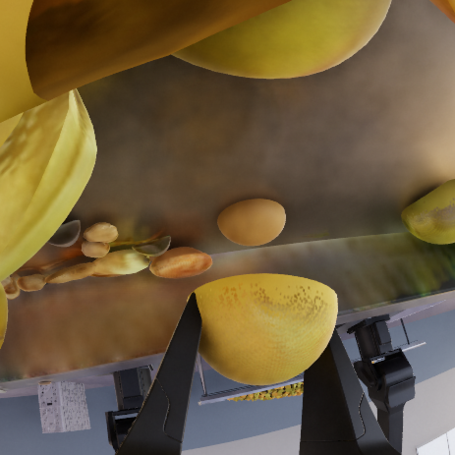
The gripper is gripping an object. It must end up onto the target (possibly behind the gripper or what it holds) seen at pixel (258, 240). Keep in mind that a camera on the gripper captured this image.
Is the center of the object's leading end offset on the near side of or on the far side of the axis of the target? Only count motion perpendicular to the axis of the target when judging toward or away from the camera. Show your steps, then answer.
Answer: Leading end at (262, 307), target at (258, 240)
Gap along the axis ≈ 32.1 mm
Pushed straight on, it lands at (244, 236)
Its miss has a component of 7.0 px to the near side
Scale that way ≈ 1.09 px/mm
Offset = 7.0 / 1.09 = 6.4 mm
So: Near side

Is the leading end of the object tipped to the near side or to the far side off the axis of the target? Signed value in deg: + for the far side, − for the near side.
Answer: +6

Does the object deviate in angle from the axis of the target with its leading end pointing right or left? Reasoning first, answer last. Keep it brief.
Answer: Leading end at (262, 307)
30 mm back along its center line: (260, 384)
If it were straight, that would be at (281, 382)
The difference has a component of 20.6 px left
At about 2.73 px/mm, that's 20.6 / 2.73 = 7.5 mm
Its back end leans asin(7.5 / 30) = 14° that way, so its leading end points right
So: Right
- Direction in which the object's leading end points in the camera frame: [0.06, -0.93, 0.36]
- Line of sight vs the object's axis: 70 deg
